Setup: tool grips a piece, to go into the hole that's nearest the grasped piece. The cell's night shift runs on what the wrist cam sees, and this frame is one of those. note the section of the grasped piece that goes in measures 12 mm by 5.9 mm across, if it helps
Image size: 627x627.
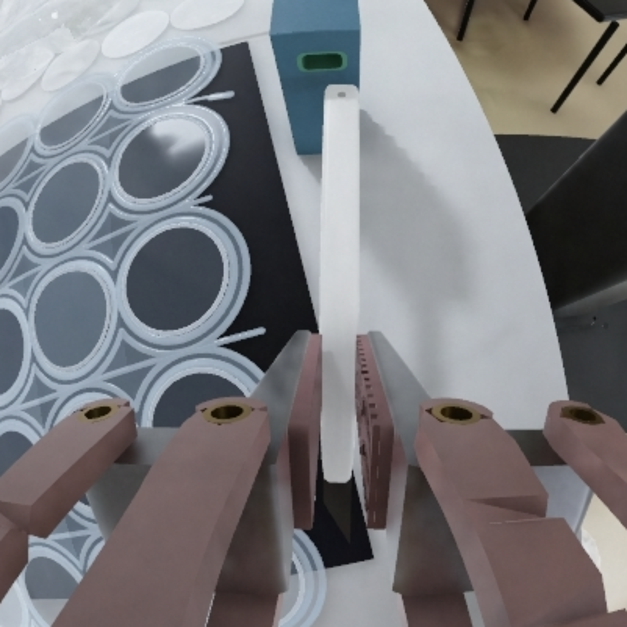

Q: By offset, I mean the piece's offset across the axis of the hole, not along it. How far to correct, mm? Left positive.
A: 6.7 mm
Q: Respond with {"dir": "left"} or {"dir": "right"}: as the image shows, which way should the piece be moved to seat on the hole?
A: {"dir": "left"}
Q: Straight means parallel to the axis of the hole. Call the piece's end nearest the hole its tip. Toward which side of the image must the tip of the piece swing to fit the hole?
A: Left
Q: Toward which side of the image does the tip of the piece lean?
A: Right
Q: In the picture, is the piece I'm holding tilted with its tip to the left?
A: No
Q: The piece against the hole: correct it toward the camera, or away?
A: toward the camera
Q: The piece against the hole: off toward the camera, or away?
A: away
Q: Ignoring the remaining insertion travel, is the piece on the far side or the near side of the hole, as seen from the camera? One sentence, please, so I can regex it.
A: It is on the far side.
